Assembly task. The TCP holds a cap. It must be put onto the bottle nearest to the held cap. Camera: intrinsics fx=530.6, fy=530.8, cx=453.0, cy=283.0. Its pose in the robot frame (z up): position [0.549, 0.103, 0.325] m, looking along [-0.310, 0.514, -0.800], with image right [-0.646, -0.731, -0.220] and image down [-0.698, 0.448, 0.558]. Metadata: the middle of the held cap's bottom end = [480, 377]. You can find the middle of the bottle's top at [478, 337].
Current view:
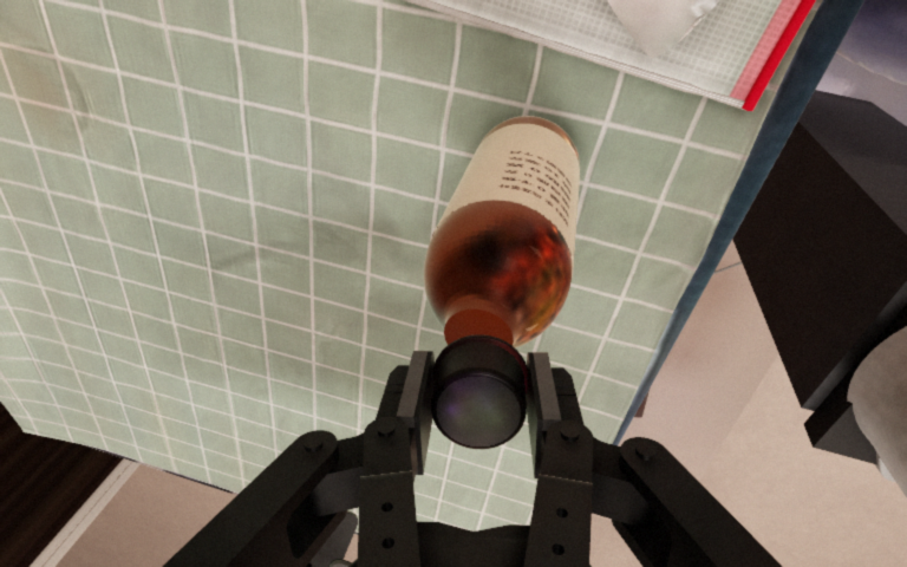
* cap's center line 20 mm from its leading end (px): [478, 410]
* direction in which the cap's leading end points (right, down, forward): [0.08, -0.37, 0.93]
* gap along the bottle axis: 16.7 mm
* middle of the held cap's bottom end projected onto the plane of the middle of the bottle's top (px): [488, 345]
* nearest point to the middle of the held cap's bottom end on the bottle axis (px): [469, 368]
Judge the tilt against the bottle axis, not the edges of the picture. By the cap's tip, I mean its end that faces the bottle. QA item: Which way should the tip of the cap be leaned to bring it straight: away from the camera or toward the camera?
The tip should be leaned 14° toward the camera.
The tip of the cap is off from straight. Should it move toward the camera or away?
toward
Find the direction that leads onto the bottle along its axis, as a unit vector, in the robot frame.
[0.00, 0.00, -1.00]
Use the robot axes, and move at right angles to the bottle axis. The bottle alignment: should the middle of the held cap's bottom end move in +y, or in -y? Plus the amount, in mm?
+y, 0.7 mm
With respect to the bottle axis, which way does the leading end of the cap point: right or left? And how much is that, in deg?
left, 5°
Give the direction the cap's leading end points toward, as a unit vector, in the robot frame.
[-0.08, 0.25, -0.96]
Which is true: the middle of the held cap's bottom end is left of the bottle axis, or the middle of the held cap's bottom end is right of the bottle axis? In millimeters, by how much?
right, 4.5 mm
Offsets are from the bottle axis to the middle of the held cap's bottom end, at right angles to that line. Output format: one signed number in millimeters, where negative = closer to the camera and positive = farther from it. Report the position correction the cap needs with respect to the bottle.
-2.7
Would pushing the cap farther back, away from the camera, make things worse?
Yes
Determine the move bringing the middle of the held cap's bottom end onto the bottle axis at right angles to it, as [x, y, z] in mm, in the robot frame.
[5.2, 0.7, 0.0]
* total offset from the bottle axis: 5.3 mm
